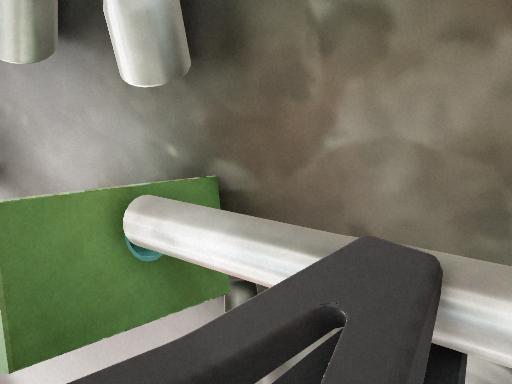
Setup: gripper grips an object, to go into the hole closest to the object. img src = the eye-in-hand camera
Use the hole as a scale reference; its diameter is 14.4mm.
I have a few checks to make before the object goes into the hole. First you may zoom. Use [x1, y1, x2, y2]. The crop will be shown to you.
[10, 70, 290, 350]
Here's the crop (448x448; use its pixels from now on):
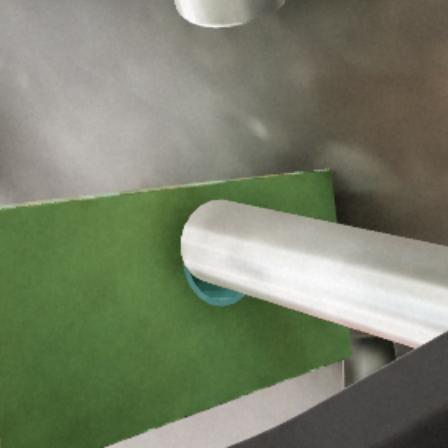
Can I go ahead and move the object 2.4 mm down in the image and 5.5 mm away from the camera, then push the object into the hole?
Not yet. Swing the object's back end 10.5° up in the image and 7.5° away from the camera, pivoting on its leading end. Then make that move, and push it straight in.
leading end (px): (211, 239)
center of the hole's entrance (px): (222, 254)
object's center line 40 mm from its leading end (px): (396, 288)
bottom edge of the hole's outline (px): (224, 300)
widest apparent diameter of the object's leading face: 82 px
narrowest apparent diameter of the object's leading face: 67 px
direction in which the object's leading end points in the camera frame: [-0.70, -0.12, 0.70]
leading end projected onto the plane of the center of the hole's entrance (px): (194, 240)
